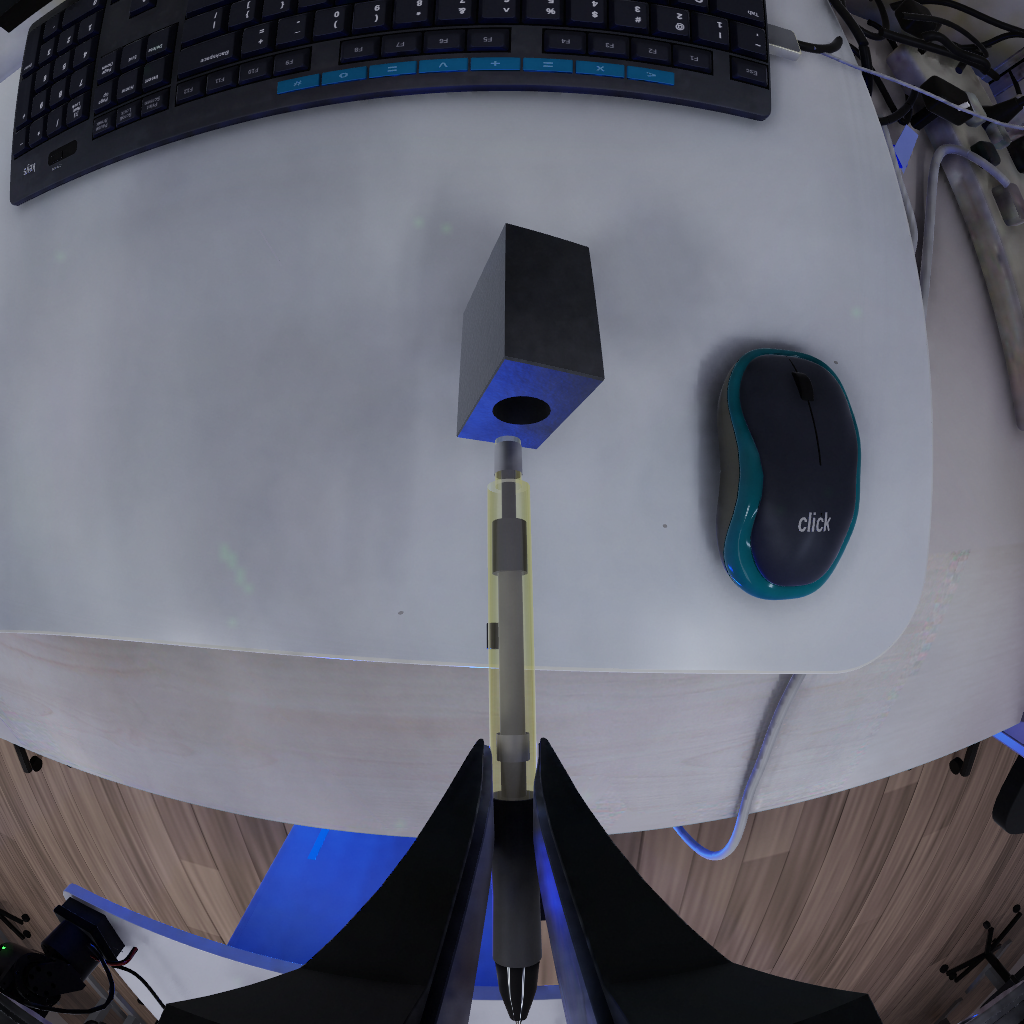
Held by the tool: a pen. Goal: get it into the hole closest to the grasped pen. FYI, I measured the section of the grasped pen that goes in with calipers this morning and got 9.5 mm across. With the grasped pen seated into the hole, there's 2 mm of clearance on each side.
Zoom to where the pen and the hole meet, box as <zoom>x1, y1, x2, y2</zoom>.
<zoom>420, 350, 680, 610</zoom>
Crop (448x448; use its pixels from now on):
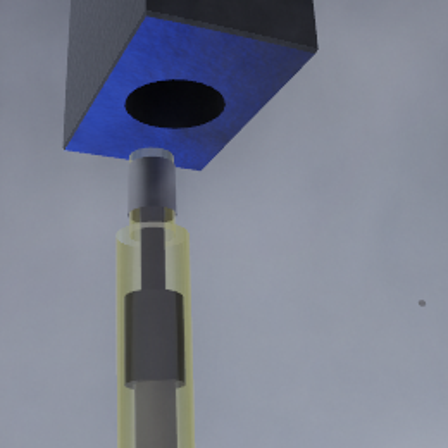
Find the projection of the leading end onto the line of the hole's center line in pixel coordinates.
(175, 149)
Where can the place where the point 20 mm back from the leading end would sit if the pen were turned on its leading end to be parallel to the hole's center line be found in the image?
(151, 299)
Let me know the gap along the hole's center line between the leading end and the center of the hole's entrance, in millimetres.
6.7
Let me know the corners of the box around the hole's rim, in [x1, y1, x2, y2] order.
[124, 79, 225, 128]
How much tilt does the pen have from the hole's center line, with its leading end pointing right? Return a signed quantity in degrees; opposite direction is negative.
-1
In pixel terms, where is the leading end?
(151, 157)
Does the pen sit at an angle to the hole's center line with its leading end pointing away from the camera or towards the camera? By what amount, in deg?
0°
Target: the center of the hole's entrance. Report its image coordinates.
(175, 105)
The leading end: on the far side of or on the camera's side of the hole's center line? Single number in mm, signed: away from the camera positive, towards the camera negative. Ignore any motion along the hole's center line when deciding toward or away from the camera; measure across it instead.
2.4
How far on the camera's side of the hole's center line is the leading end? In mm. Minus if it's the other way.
-2.4
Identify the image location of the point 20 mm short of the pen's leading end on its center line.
(153, 299)
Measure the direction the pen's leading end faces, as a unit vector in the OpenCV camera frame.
[-0.02, -0.95, 0.31]
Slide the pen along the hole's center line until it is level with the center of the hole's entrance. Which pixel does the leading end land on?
(151, 113)
